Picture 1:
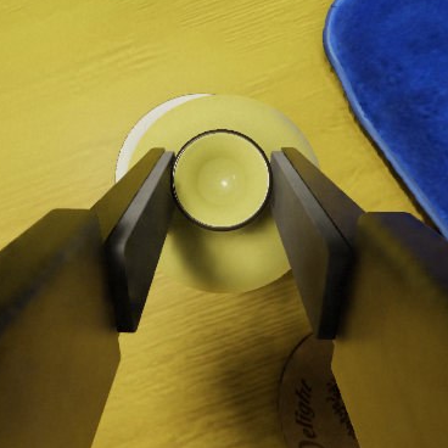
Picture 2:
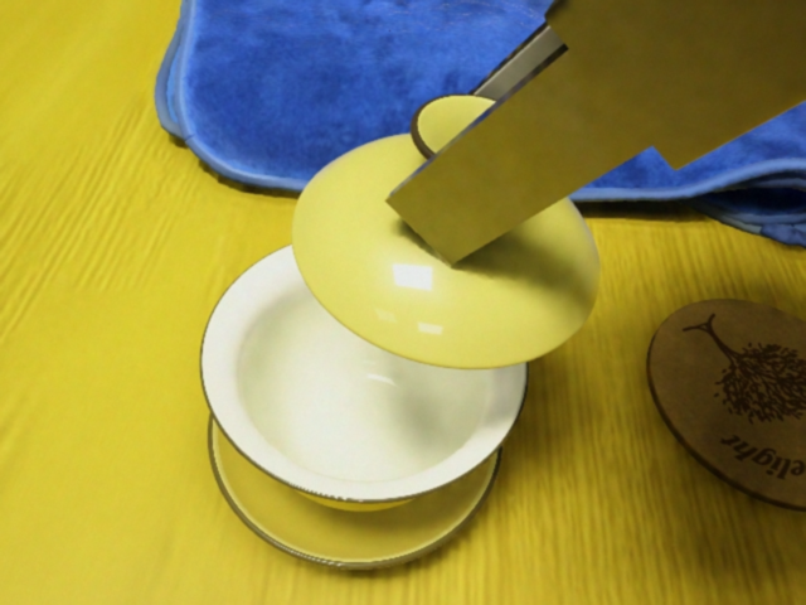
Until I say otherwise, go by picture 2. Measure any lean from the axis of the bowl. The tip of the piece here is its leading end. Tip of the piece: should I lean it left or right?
Right.
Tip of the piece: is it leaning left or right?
Left.
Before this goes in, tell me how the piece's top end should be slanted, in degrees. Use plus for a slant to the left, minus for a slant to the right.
+3°
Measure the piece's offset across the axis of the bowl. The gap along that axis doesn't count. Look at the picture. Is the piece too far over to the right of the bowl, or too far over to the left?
right
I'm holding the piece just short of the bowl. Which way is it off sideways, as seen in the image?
Right.
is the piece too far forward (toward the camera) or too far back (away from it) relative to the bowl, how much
too far back, 7.9 mm
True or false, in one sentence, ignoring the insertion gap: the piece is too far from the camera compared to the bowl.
True, it is too far from the camera.
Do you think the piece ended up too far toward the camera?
No
